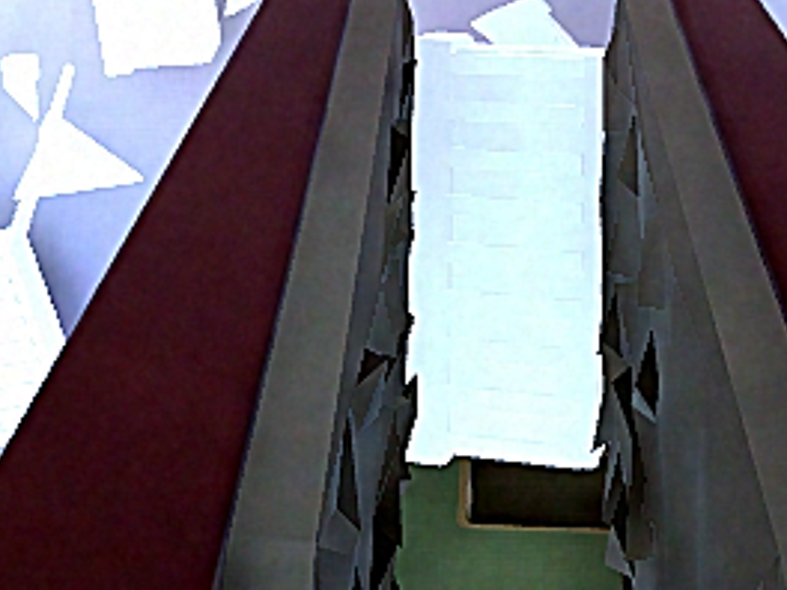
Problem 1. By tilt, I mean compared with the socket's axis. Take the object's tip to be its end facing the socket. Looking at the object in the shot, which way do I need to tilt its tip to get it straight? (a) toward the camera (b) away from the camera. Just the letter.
b
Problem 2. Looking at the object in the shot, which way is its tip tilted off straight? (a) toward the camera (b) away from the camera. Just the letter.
a
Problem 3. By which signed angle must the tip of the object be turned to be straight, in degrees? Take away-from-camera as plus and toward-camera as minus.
+19°
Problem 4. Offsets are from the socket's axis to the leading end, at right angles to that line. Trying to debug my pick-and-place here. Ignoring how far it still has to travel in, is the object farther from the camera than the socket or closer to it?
Closer
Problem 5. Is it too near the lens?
Yes
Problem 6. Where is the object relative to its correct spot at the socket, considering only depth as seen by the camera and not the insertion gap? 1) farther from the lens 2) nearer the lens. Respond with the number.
2
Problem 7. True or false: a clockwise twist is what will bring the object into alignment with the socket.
False
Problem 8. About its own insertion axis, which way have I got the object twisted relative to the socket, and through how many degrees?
Clockwise, through 11 degrees.
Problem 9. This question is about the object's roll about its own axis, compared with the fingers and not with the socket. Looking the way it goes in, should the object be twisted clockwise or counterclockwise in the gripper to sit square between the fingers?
It should be twisted counterclockwise in the gripper.
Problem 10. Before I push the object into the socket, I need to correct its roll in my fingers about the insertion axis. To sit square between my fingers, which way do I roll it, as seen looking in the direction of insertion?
Counterclockwise
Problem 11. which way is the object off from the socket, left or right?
left
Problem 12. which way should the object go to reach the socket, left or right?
right
